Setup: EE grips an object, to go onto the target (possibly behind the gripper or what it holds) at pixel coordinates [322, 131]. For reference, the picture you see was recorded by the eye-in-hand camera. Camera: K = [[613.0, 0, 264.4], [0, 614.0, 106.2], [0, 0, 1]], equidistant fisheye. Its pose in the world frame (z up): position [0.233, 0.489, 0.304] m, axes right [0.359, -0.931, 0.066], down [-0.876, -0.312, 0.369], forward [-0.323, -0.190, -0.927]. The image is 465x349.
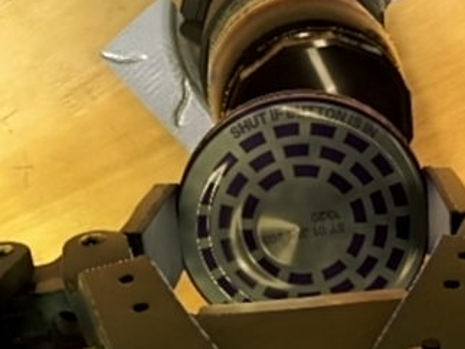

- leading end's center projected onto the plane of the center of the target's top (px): (288, 156)
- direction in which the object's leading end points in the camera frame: [0.05, -0.12, 0.99]

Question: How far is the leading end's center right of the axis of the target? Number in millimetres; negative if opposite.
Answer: -12.0
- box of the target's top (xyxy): [225, 38, 414, 213]
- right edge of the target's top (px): (413, 103)

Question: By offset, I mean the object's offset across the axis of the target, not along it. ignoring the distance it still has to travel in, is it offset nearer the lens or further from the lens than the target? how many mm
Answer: further from the lens, 4.9 mm

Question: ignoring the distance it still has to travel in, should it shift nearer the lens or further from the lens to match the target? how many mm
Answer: nearer the lens, 4.9 mm

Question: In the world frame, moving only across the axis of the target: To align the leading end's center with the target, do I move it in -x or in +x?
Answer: +x
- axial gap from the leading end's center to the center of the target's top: 36.2 mm
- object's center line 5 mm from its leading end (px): (303, 223)

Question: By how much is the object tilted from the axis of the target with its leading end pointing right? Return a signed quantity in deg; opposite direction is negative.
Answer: +2

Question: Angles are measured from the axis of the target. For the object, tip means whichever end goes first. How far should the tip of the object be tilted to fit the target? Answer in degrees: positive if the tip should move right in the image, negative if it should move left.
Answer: -2°

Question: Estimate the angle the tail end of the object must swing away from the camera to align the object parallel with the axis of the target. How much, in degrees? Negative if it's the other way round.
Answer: +16

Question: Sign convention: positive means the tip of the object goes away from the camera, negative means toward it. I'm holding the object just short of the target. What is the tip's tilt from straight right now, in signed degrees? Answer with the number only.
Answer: 16

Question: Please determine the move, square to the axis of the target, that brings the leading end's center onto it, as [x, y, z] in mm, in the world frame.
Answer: [11.2, -6.5, 0.0]

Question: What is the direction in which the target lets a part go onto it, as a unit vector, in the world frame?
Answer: [0.00, 0.00, -1.00]
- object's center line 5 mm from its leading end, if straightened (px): (305, 228)
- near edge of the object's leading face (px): (267, 95)
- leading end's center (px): (303, 217)

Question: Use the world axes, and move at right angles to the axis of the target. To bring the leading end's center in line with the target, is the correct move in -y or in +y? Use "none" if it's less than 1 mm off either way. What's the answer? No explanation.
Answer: -y
